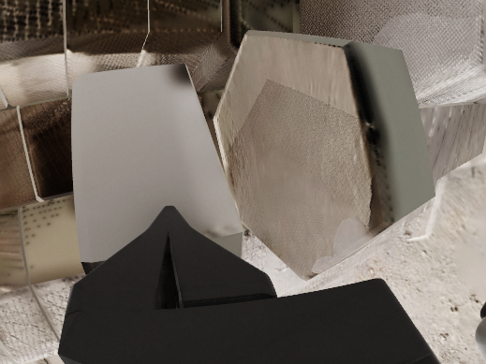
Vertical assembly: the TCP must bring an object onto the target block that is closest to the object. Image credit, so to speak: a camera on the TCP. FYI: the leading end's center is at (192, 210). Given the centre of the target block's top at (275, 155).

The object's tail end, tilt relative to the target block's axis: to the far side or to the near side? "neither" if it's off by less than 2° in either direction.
far side
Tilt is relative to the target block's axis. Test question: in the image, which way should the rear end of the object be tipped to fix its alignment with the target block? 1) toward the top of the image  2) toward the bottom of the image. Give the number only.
2
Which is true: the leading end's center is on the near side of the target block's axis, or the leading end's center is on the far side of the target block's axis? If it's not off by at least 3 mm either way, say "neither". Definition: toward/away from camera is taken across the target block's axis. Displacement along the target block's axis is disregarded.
far side
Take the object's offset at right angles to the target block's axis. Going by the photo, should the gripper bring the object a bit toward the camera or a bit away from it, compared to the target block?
A bit toward the camera, 27.2 mm.
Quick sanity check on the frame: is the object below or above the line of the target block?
Below
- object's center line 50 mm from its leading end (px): (129, 222)
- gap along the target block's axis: 71.4 mm
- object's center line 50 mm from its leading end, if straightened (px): (131, 227)
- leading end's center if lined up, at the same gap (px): (195, 173)
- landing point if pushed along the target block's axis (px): (265, 190)
